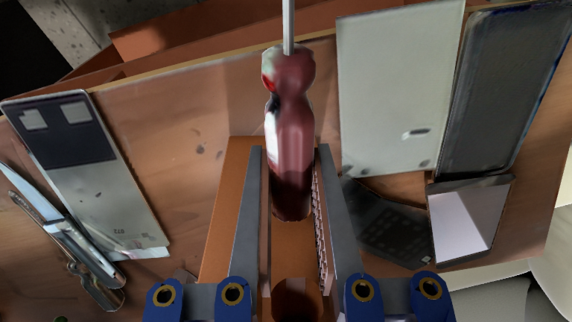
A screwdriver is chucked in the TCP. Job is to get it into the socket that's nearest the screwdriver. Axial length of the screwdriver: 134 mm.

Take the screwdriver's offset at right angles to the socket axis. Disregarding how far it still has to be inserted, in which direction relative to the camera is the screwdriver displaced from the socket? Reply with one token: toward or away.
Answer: toward

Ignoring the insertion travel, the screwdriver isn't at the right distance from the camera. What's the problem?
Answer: It's too close to the camera.

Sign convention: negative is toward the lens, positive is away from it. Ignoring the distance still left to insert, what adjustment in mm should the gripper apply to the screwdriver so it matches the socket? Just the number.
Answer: 12.2

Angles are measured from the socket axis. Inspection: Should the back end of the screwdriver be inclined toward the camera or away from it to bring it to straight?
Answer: The back end should be inclined 12° away from the camera.
